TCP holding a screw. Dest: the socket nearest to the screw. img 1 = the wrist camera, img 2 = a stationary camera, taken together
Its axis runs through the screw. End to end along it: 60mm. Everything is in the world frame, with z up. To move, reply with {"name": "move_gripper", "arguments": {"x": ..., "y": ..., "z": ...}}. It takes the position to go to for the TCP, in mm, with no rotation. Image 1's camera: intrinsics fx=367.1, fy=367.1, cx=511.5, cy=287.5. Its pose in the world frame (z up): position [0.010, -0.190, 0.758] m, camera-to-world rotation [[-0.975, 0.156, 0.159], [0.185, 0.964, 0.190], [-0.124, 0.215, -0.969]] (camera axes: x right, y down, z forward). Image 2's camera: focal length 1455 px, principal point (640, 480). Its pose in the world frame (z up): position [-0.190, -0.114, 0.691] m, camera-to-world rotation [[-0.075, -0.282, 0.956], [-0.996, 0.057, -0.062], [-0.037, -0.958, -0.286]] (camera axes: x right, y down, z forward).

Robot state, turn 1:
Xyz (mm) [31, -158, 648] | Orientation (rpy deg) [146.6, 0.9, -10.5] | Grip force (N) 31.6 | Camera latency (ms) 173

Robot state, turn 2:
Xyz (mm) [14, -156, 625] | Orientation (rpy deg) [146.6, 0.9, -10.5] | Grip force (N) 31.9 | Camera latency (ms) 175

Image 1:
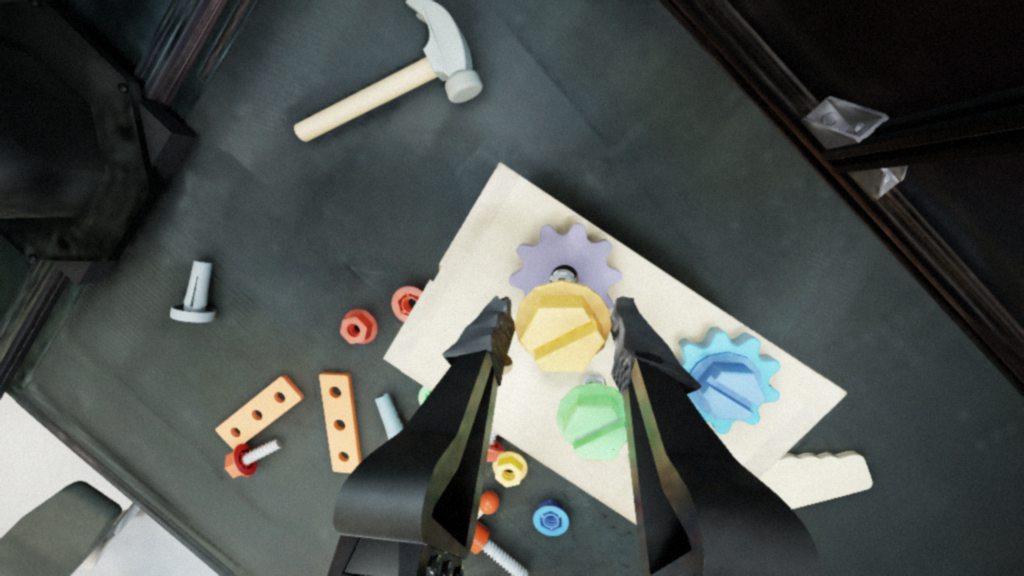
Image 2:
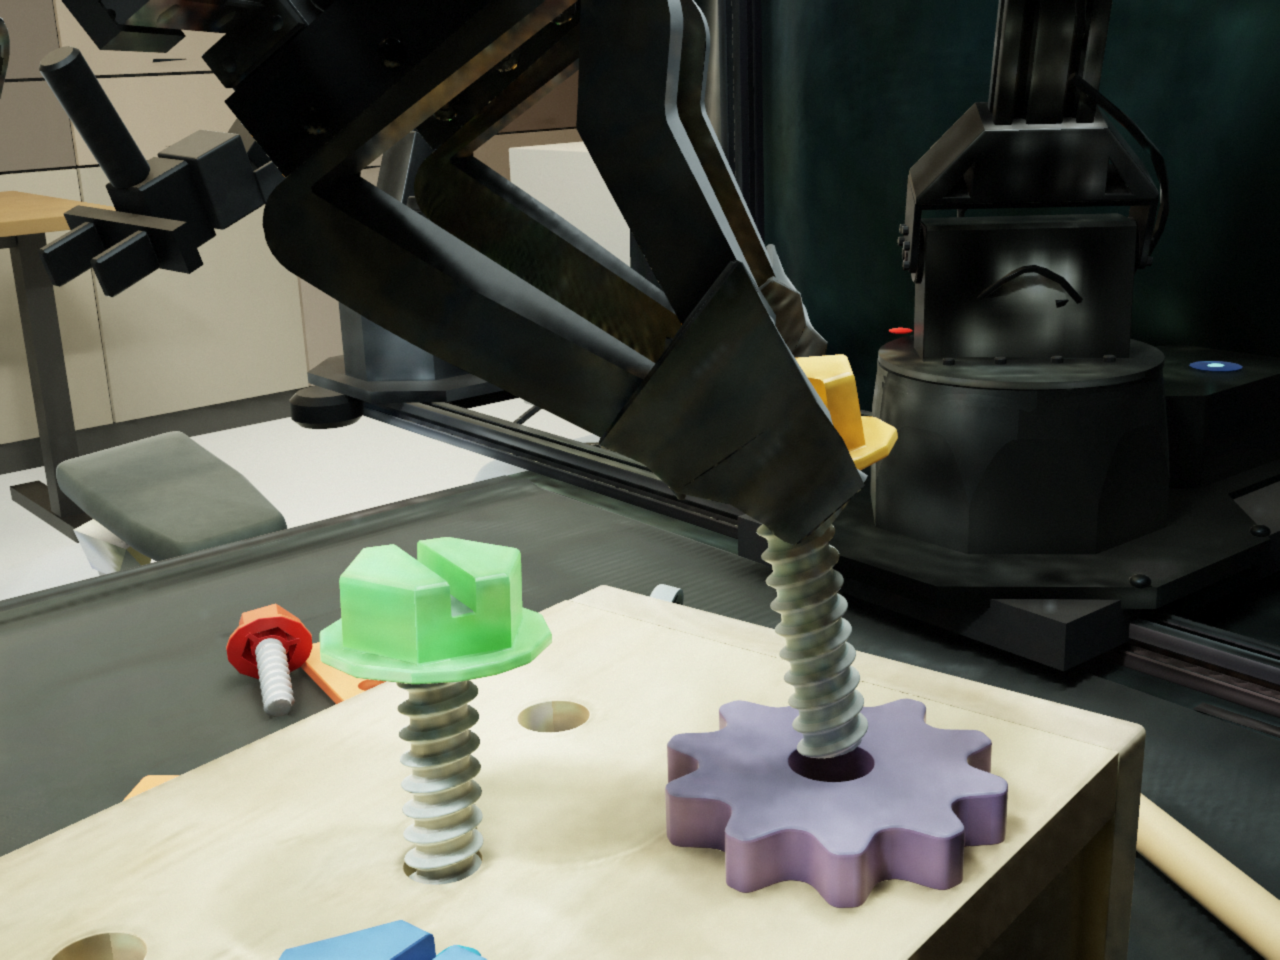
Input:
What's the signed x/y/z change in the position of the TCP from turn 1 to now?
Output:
[-17, 2, -23]

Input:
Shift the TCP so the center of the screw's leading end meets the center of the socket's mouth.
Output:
{"name": "move_gripper", "arguments": {"x": 14, "y": -156, "z": 623}}

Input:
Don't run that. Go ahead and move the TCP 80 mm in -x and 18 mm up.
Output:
{"name": "move_gripper", "arguments": {"x": -66, "y": -156, "z": 643}}
